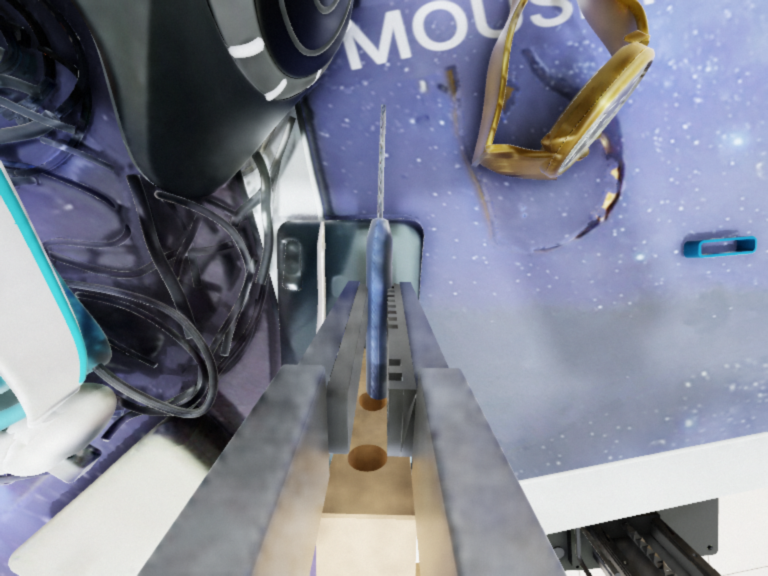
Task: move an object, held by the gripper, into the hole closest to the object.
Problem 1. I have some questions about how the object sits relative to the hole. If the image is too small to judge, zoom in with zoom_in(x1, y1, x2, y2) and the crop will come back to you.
zoom_in(280, 240, 510, 470)
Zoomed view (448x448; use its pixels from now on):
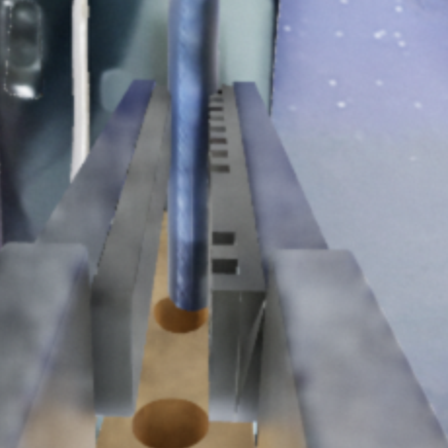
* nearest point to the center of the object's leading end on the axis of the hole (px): (181, 282)
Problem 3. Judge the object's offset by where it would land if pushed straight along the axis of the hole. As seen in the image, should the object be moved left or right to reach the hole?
Left
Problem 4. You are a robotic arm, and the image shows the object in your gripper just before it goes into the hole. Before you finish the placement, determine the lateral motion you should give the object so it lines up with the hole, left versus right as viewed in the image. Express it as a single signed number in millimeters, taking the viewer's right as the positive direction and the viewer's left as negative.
-1.8 mm
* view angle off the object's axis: 61°
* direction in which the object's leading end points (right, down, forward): [-0.01, 0.99, 0.17]
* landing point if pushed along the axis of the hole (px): (191, 326)
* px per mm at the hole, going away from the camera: 2.8
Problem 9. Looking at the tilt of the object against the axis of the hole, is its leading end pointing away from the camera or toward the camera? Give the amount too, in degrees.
away, 4°
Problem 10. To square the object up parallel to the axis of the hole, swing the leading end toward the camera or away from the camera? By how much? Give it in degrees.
toward, 4°
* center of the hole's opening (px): (181, 313)
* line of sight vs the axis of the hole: 63°
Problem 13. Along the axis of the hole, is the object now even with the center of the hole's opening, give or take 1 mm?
no
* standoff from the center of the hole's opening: 5.6 mm
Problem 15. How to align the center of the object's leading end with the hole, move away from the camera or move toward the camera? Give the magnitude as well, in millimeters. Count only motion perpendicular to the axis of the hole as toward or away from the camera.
away, 4.7 mm
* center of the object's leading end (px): (192, 294)
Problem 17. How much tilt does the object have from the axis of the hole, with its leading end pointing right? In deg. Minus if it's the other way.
0
